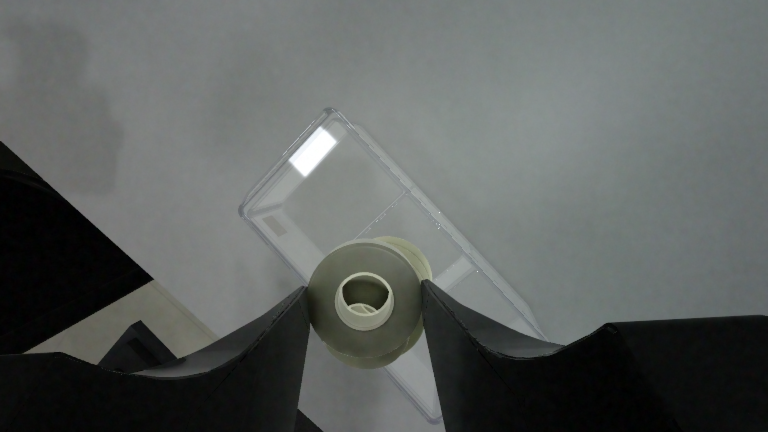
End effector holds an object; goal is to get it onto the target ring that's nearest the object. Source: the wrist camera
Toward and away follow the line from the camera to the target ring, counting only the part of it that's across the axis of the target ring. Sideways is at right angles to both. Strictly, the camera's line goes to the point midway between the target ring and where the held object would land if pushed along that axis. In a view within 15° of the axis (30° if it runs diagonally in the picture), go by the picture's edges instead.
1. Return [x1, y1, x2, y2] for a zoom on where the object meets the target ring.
[180, 102, 510, 432]
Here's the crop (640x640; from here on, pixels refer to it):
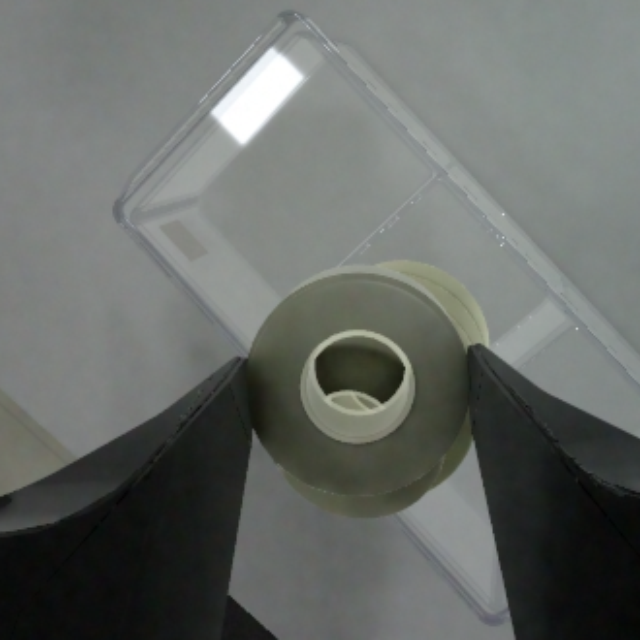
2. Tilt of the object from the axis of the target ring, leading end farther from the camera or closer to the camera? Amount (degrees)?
Farther, 13°
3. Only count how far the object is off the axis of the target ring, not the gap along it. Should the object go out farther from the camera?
Yes
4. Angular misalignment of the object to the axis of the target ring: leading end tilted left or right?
Left
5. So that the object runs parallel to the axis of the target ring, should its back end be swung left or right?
Left
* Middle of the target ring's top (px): [351, 435]
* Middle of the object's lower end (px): [360, 365]
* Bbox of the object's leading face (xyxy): [258, 264, 460, 464]
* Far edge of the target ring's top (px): [310, 506]
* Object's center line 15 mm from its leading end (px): [358, 383]
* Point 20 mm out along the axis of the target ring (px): [329, 478]
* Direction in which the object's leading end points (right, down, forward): [-0.02, -0.04, 1.00]
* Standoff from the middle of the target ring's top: 7.6 mm
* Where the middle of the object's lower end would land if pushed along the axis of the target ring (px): [367, 353]
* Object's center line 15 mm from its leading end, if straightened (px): [343, 391]
